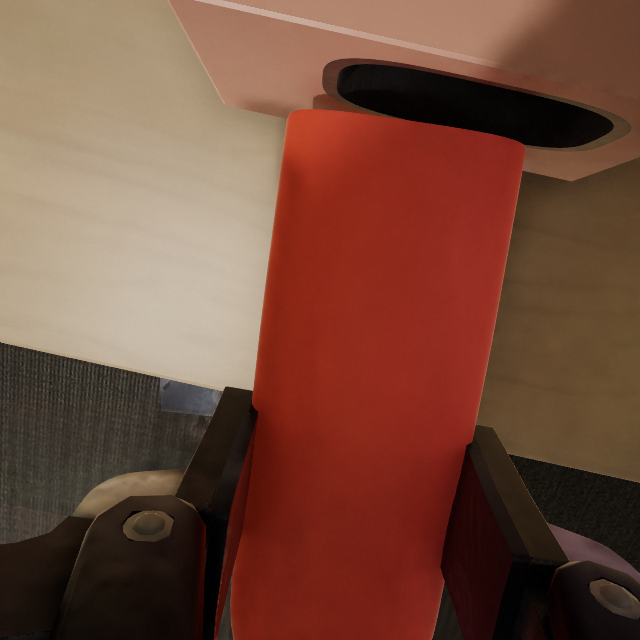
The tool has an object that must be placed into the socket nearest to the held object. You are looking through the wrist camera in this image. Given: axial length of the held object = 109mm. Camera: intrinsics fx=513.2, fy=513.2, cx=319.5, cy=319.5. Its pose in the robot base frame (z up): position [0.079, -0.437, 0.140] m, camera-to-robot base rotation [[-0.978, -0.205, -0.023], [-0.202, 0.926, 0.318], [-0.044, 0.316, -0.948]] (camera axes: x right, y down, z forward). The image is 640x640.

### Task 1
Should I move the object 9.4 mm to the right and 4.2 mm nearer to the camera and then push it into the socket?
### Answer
No. Tilt the object's rear end 4° to the left, pivoting on its leading end. Then make that move, and guide it straight in.
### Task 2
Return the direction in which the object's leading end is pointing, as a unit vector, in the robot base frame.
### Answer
[0.07, -0.97, -0.23]
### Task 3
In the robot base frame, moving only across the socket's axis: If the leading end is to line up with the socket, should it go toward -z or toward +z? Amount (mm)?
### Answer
5.5 mm +z
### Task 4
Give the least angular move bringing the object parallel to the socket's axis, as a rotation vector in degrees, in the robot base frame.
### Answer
[0, 1, -4]
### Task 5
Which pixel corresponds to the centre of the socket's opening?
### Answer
(467, 110)
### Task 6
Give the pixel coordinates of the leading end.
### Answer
(403, 137)
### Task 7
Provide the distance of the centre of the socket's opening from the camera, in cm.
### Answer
9.3 cm
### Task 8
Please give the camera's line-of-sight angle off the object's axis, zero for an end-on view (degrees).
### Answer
75
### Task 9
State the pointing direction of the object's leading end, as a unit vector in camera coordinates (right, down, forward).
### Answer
[0.14, -0.99, -0.09]
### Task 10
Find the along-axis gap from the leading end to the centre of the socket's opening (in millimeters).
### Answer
4.7
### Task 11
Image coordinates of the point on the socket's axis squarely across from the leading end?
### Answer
(461, 139)
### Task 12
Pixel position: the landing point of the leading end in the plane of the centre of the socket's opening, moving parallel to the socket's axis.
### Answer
(409, 109)
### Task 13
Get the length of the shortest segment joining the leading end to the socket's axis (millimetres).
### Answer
10.3
